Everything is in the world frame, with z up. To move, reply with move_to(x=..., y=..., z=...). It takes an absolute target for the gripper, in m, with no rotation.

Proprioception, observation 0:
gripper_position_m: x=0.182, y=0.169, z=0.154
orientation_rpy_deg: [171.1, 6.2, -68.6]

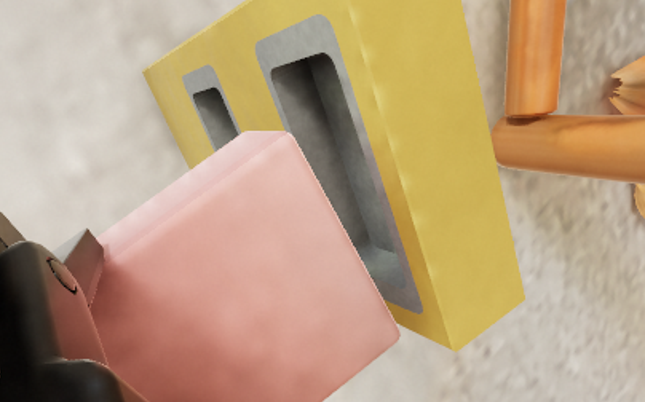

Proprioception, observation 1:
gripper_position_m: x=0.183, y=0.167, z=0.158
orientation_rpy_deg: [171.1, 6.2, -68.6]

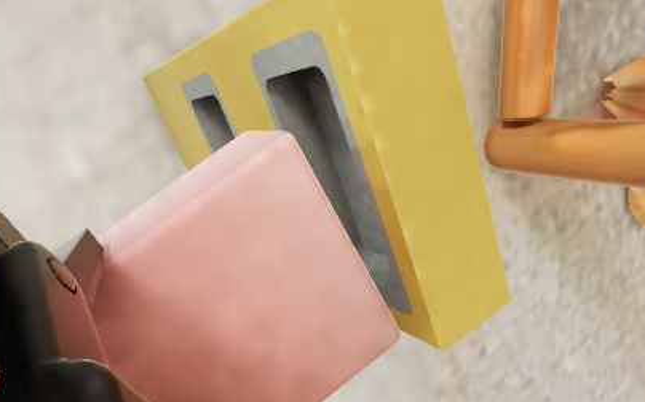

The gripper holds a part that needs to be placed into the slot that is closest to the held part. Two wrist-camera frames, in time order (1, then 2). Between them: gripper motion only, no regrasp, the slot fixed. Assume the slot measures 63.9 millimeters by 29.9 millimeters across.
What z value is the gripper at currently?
0.158

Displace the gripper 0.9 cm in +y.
move_to(x=0.183, y=0.176, z=0.158)

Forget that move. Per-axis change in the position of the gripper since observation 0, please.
x=0.001, y=-0.002, z=0.004
